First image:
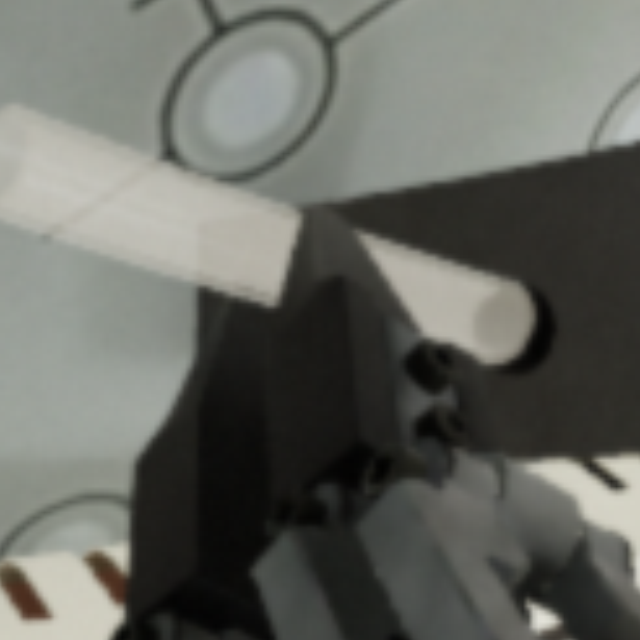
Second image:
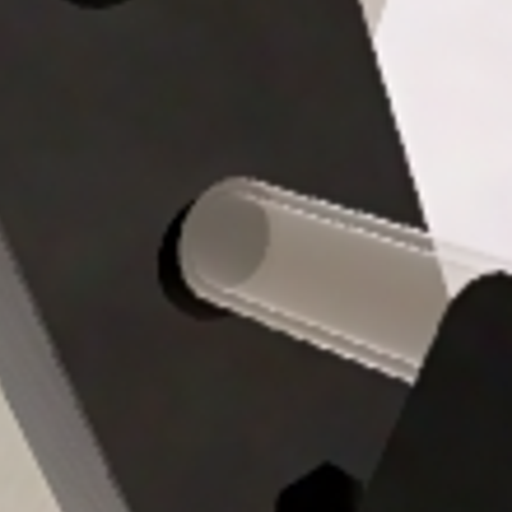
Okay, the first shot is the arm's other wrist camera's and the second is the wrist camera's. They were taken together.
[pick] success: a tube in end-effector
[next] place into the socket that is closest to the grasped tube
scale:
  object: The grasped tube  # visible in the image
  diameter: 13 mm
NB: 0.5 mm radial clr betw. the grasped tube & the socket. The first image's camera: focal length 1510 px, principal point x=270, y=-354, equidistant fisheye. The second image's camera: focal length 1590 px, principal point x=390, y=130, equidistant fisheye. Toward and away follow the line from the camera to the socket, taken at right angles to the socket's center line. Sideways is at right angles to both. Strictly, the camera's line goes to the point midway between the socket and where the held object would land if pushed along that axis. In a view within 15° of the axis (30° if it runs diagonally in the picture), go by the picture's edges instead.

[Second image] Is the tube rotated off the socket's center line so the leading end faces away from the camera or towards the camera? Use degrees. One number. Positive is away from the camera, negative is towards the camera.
-5
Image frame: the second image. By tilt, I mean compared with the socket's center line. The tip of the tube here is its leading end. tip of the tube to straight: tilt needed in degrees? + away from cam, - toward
+5°
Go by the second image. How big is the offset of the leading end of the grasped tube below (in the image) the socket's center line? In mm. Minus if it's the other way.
-2
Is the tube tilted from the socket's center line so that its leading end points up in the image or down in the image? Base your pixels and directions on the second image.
down
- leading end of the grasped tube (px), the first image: x=499, y=322
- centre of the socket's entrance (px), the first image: x=517, y=329
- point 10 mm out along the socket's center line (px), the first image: x=473, y=327
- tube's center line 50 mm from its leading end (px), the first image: x=249, y=246
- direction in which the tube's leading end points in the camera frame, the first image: [0.72, 0.48, 0.51]
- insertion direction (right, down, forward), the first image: [0.74, 0.35, 0.58]
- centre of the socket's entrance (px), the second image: x=217, y=255
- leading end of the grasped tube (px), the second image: x=231, y=241
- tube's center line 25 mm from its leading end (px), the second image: x=400, y=300
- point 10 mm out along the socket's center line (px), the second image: x=267, y=284
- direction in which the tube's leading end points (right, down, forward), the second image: [-0.68, -0.16, 0.72]
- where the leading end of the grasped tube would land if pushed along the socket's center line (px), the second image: x=221, y=235
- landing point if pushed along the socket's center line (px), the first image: x=507, y=323
